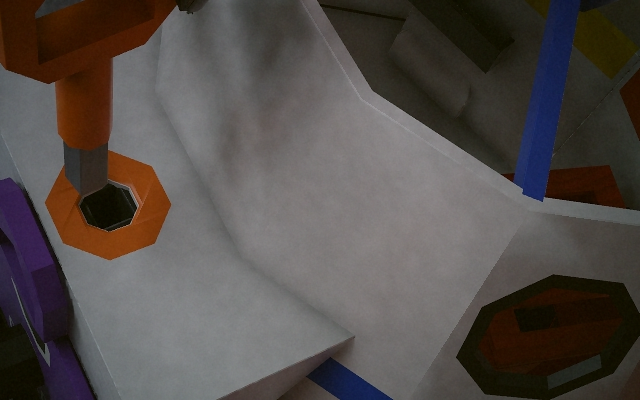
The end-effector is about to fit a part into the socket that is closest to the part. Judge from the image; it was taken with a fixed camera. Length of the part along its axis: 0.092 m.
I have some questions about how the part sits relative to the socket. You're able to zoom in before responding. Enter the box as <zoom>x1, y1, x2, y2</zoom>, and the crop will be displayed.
<zoom>0, 50, 250, 300</zoom>
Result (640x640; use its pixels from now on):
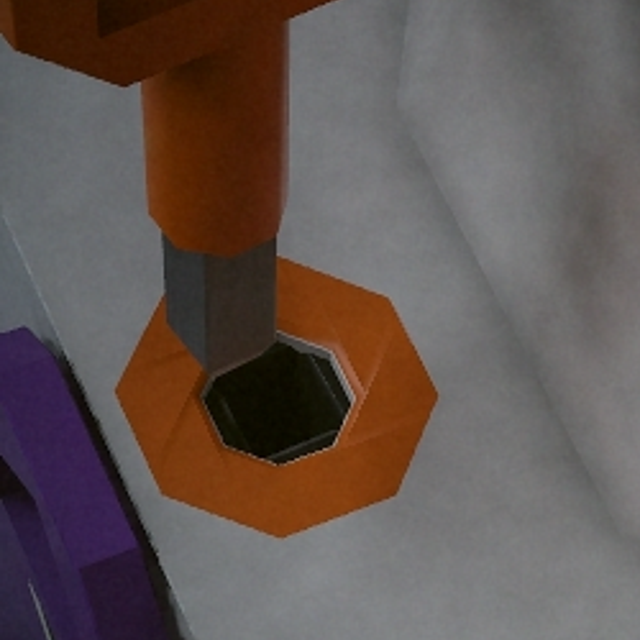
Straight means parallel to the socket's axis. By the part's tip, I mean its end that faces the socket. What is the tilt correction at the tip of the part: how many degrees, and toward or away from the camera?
9° away from the camera
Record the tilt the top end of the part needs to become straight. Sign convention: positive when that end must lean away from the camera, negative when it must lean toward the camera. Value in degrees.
-9°
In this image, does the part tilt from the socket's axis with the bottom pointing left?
No
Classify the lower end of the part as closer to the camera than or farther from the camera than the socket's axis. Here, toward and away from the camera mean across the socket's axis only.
Closer
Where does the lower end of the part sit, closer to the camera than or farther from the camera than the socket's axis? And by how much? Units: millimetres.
Closer, 4.9 mm
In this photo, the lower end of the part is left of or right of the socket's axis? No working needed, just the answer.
Left
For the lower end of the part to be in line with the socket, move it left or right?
Right
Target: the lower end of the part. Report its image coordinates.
(221, 349)
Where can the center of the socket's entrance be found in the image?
(279, 393)
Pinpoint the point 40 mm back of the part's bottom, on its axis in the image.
(215, 74)
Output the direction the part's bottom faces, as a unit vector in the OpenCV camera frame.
[-0.18, 0.60, 0.78]
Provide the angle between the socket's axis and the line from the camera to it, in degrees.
27°
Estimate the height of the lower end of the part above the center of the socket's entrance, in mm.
18.2 mm
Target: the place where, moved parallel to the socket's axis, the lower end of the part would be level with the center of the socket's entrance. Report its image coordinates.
(216, 428)
